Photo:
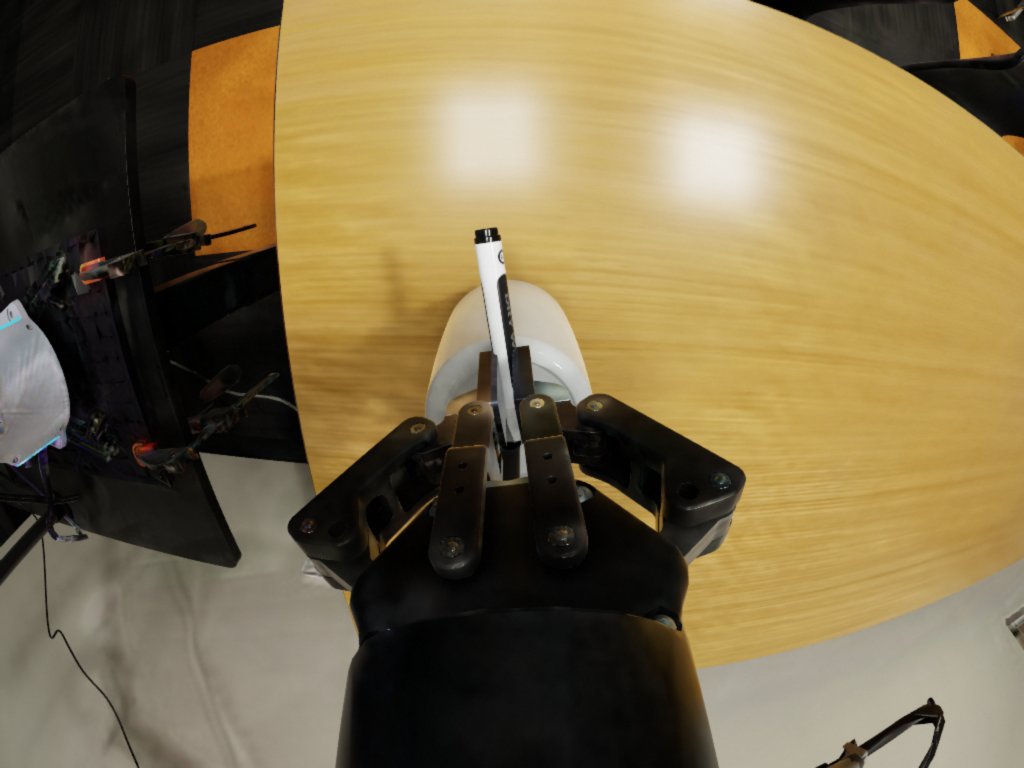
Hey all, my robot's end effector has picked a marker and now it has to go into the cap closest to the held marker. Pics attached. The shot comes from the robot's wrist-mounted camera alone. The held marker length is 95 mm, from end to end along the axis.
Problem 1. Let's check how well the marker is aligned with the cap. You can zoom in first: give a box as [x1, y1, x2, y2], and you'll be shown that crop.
[460, 370, 570, 480]
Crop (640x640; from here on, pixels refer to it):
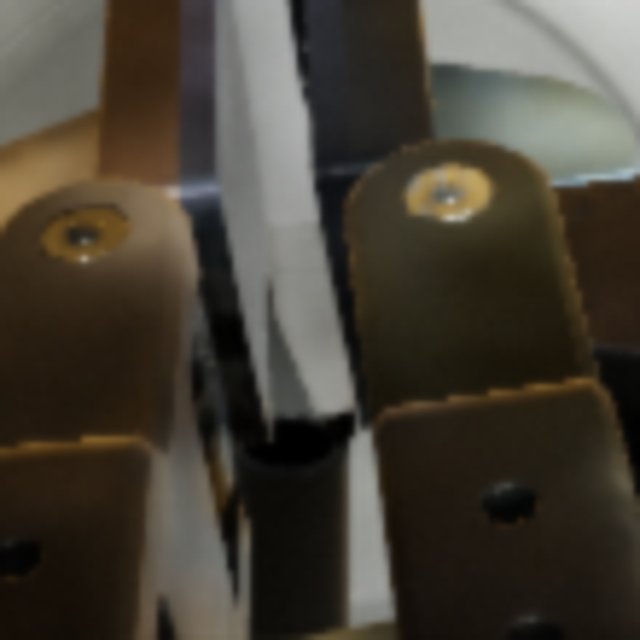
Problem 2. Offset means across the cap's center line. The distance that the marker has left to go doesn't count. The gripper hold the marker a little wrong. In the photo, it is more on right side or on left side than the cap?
Right side
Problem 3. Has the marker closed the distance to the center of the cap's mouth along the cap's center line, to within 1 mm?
no
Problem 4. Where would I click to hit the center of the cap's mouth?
(288, 443)
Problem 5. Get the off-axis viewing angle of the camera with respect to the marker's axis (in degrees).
61.5°
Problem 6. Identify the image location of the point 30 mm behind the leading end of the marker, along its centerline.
(288, 88)
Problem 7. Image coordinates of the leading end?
(344, 449)
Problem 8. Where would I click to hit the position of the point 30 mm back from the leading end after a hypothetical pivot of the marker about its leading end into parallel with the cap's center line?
(340, 93)
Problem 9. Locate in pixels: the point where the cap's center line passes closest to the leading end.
(287, 401)
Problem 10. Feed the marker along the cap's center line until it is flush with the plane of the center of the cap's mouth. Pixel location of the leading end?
(344, 491)
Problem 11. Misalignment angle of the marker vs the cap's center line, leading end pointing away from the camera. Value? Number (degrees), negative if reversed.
-3.1
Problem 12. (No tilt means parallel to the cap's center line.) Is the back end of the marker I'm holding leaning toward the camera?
No.
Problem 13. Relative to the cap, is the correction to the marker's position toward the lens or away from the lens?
Away from the lens
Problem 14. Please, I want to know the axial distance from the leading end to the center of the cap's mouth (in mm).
3.9 mm
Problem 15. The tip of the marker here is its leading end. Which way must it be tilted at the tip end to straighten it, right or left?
left
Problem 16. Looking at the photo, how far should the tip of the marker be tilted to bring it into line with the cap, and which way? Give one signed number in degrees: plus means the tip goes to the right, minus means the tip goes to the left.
-7.1°
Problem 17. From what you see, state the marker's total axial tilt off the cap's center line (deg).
7.8°
